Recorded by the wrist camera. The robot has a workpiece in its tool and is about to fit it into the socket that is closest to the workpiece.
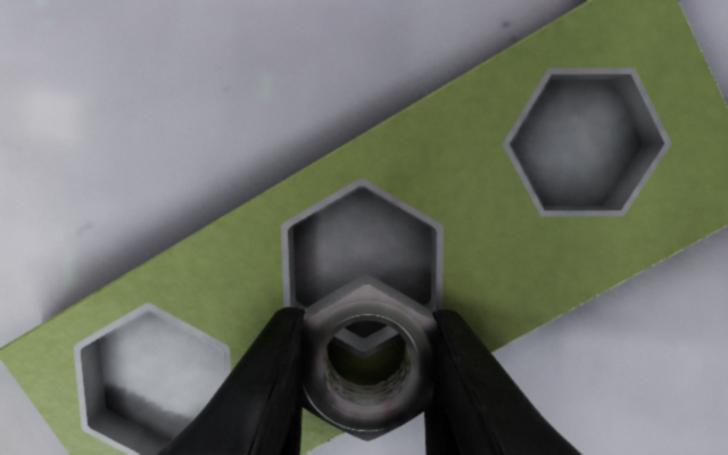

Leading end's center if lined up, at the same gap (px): (362, 274)
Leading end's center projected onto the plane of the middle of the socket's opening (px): (366, 339)
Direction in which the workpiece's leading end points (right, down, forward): [-0.01, -0.07, 1.00]

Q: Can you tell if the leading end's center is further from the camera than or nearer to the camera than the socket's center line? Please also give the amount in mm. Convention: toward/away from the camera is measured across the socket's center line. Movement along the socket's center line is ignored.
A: Further, 13.4 mm

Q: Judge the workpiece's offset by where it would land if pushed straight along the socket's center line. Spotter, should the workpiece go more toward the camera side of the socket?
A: Yes
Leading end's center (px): (366, 344)

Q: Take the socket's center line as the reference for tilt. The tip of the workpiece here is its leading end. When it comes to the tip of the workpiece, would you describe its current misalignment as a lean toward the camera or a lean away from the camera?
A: Away

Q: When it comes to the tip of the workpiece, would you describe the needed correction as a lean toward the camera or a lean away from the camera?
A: Toward
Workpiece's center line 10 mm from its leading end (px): (367, 362)
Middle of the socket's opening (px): (362, 271)

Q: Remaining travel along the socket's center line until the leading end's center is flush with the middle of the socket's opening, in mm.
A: Can't tell exactly from nearly end-on: about 0 to 6 mm. A look from the side would help.
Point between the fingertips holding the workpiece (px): (366, 343)
